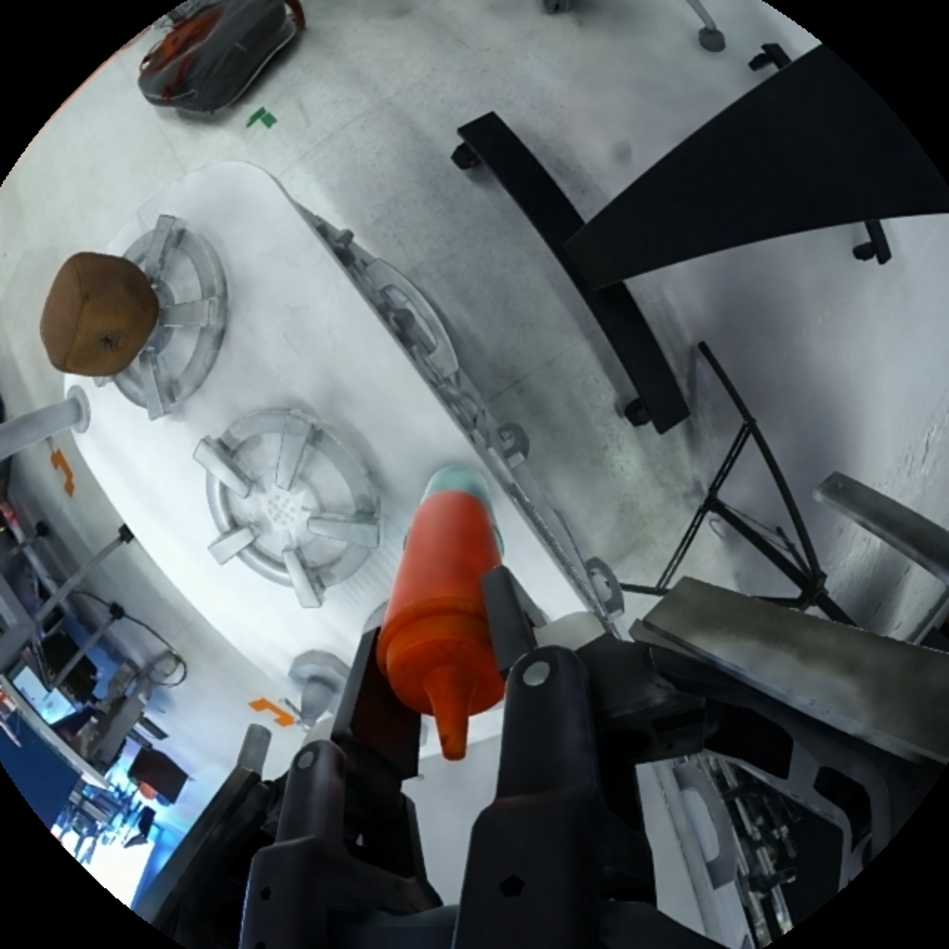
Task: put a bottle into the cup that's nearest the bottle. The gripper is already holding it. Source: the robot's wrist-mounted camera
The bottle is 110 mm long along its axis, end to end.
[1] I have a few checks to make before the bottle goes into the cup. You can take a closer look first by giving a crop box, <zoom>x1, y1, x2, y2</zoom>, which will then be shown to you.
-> <zoom>80, 310, 620, 850</zoom>
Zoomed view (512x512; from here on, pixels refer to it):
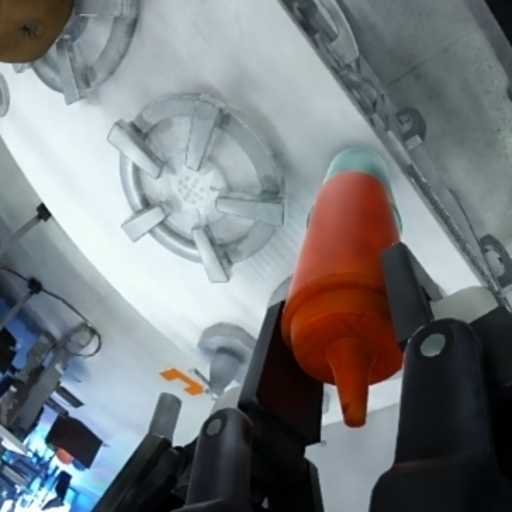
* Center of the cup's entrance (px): [354, 230]
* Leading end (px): [353, 206]
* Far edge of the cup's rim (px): [351, 266]
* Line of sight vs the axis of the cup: 32 degrees
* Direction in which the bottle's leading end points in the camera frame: [-0.05, -0.25, 0.97]
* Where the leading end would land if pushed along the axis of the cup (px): [353, 199]

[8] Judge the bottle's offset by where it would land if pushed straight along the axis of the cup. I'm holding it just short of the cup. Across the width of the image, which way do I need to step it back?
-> To the right.

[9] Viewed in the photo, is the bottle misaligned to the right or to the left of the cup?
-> Left

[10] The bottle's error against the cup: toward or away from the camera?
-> Toward

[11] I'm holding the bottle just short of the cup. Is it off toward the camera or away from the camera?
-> It's off toward the camera.

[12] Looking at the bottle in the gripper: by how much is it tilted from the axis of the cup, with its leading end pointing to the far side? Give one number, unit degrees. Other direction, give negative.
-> +6

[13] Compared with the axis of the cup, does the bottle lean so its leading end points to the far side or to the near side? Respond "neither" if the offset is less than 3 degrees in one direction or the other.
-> Far side

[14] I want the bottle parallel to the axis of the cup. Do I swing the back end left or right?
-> Left

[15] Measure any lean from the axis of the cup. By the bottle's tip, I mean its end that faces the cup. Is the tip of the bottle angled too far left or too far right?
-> Too far left
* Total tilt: 6 degrees
